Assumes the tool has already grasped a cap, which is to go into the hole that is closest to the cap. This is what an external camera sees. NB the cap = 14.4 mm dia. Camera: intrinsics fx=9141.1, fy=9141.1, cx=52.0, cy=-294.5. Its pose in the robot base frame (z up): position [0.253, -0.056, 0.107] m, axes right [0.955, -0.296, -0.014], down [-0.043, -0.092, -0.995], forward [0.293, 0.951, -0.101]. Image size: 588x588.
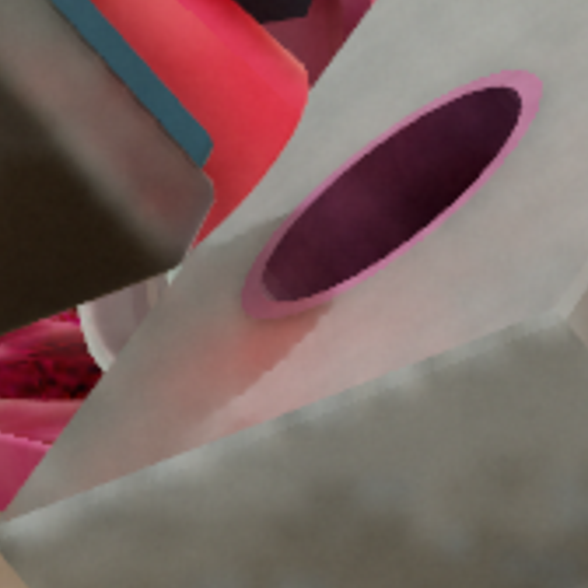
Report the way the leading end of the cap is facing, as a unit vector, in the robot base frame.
[0.72, -0.03, -0.70]
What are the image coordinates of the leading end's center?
(208, 176)
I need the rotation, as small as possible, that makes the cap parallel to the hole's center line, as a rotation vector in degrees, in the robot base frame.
[0, 8, 0]
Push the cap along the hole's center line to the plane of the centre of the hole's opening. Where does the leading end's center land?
(297, 287)
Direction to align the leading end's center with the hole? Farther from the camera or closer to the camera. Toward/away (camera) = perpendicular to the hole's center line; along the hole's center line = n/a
Farther
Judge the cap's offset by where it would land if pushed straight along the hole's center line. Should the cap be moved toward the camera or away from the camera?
away from the camera
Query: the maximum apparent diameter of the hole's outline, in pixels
325 px
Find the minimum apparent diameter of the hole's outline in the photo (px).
94 px
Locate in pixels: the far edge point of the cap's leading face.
(182, 142)
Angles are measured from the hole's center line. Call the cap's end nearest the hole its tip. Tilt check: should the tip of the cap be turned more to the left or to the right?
left
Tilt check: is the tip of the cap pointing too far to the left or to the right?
right
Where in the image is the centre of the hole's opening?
(390, 193)
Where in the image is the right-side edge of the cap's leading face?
(309, 71)
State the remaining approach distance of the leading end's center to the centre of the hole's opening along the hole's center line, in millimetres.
7.4 mm
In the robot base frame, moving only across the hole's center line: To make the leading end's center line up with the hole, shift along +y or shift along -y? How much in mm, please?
+y, 1.6 mm
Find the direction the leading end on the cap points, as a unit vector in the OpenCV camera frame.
[0.70, 0.67, 0.25]
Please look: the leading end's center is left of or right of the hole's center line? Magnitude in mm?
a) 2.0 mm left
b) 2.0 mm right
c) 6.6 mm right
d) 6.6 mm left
d
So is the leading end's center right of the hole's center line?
No
